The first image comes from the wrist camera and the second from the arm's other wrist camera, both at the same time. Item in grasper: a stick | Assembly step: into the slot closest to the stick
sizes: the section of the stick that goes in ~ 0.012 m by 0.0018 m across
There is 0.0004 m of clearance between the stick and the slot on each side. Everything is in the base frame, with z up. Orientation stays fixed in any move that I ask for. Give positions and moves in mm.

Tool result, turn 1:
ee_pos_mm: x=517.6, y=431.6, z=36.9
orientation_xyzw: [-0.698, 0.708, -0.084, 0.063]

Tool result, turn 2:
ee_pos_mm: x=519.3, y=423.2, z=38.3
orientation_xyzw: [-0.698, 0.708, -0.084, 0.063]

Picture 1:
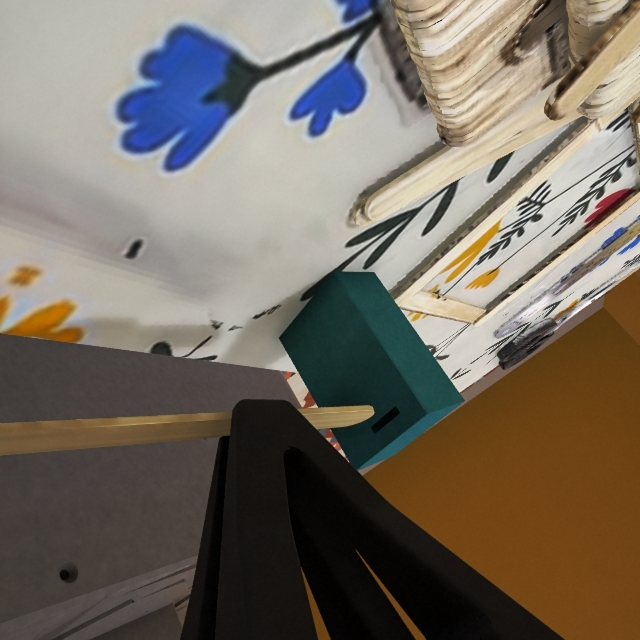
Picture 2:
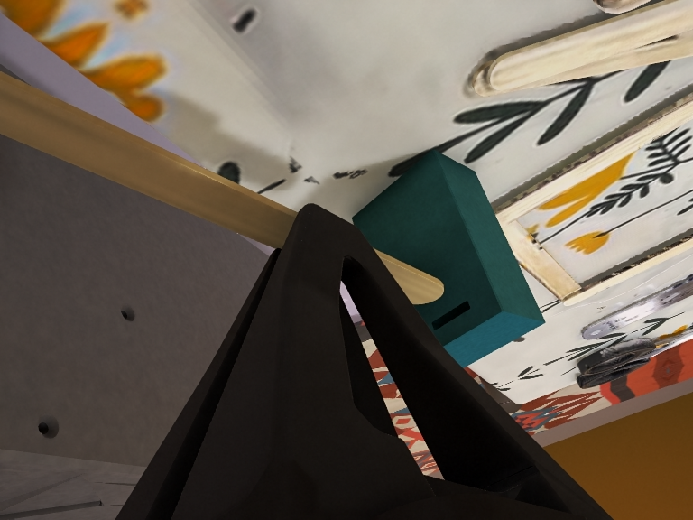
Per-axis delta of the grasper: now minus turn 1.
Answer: x=1.7, y=-8.4, z=1.4
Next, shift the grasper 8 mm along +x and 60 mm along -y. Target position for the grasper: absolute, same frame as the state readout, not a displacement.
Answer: x=527.3, y=363.2, z=38.3
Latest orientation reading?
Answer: [-0.698, 0.708, -0.084, 0.063]
